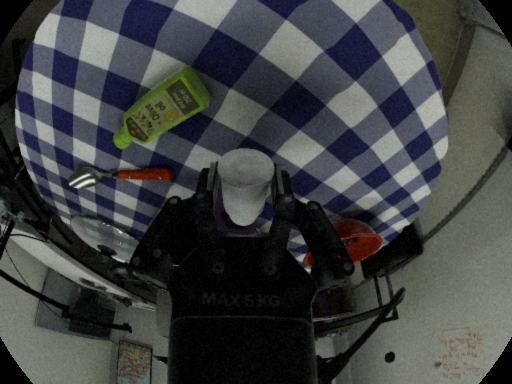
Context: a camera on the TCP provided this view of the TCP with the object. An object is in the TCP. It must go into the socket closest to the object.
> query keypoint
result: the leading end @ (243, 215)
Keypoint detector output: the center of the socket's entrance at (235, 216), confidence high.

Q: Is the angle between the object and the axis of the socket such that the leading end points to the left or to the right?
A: Right
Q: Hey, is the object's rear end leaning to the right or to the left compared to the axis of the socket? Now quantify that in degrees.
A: Left, 9°
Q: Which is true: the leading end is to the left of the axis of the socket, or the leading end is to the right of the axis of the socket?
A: Right
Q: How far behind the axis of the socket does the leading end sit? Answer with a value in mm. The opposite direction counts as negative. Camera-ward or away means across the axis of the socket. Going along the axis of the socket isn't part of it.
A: -20.3
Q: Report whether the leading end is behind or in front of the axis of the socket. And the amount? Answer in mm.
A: In front, 20.3 mm
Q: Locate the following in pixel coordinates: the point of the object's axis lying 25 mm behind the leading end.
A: (244, 200)
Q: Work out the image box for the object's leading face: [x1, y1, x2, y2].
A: [230, 204, 256, 226]
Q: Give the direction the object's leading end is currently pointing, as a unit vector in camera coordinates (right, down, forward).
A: [-0.08, 0.65, 0.76]
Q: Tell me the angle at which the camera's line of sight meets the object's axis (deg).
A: 34°
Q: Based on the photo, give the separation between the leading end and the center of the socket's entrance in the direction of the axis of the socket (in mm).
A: 36.5 mm
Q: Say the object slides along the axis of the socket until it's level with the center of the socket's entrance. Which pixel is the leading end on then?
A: (237, 231)
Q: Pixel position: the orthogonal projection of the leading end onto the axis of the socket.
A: (241, 198)
